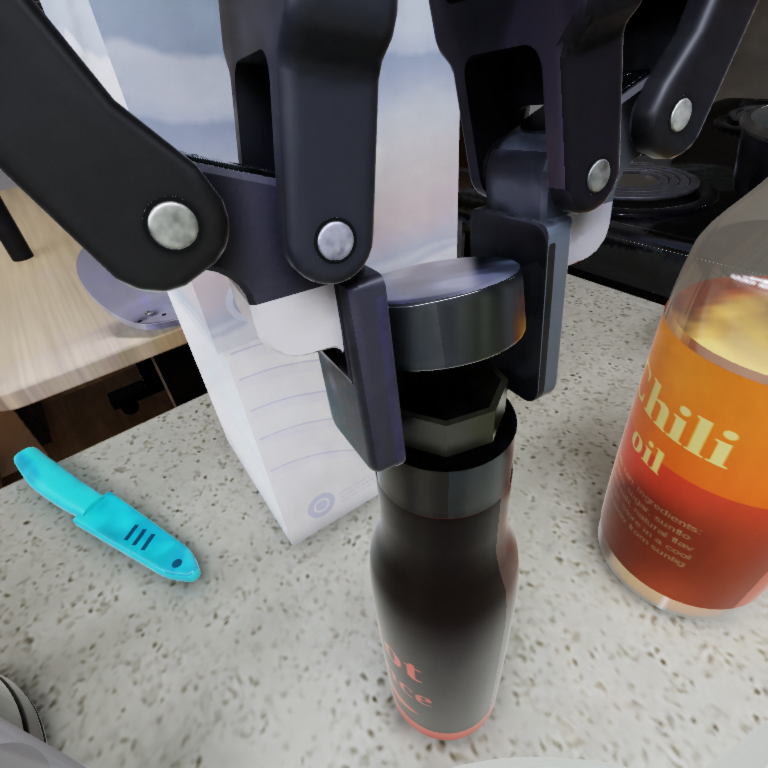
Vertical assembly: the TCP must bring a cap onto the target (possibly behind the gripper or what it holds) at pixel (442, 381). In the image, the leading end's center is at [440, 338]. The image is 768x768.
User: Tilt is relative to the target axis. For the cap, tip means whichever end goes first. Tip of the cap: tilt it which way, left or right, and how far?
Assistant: 7.5° to the left

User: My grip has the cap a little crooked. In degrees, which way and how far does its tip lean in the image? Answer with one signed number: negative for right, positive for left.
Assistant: -7.5°

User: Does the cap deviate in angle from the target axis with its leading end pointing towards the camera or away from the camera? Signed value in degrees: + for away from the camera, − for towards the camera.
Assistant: -13.3

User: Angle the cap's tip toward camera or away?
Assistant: away

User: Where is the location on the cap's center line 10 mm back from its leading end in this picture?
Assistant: [433, 289]

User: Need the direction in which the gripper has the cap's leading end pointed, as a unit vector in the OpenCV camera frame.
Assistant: [0.18, 0.90, 0.40]

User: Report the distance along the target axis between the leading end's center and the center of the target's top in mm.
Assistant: 11 mm

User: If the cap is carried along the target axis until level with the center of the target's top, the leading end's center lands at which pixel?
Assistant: [440, 382]
